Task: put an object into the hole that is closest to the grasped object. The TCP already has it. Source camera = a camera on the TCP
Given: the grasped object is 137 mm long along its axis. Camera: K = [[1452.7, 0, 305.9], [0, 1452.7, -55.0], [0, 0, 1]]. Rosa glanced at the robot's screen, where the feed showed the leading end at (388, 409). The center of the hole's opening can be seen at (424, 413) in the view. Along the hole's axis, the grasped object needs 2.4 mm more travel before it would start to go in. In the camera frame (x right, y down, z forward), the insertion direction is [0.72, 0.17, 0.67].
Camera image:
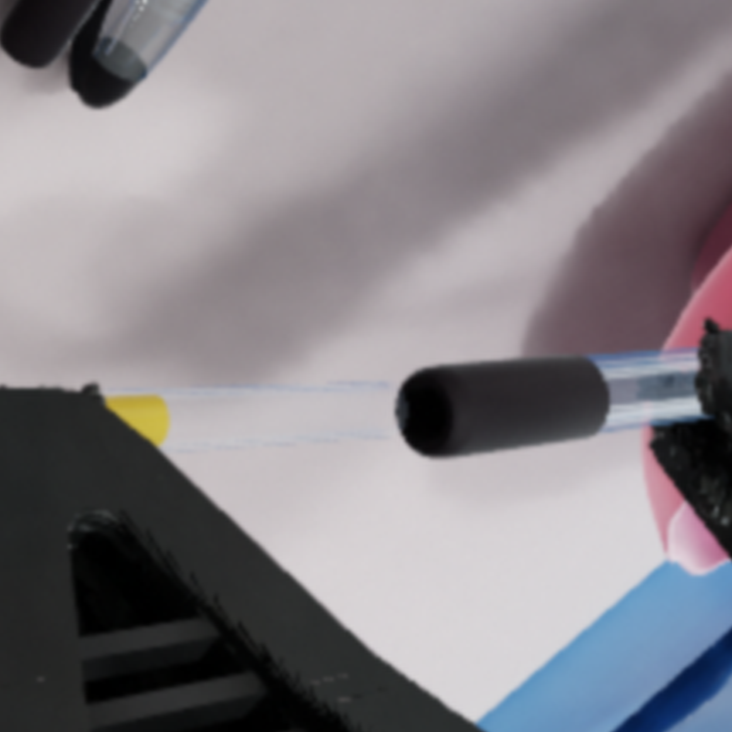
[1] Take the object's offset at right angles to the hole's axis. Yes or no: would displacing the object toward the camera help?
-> Yes
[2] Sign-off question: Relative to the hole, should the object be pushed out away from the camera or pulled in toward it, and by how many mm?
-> In toward the camera, 3 mm
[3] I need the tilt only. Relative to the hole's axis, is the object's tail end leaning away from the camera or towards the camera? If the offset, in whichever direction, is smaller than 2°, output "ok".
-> ok
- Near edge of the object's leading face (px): (407, 407)
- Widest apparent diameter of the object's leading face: 56 px
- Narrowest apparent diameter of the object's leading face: 38 px
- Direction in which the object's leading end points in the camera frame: [0.73, 0.18, 0.66]
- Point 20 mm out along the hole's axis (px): (283, 422)
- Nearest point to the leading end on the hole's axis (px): (409, 414)
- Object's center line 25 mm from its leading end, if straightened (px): (204, 420)
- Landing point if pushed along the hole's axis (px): (403, 408)
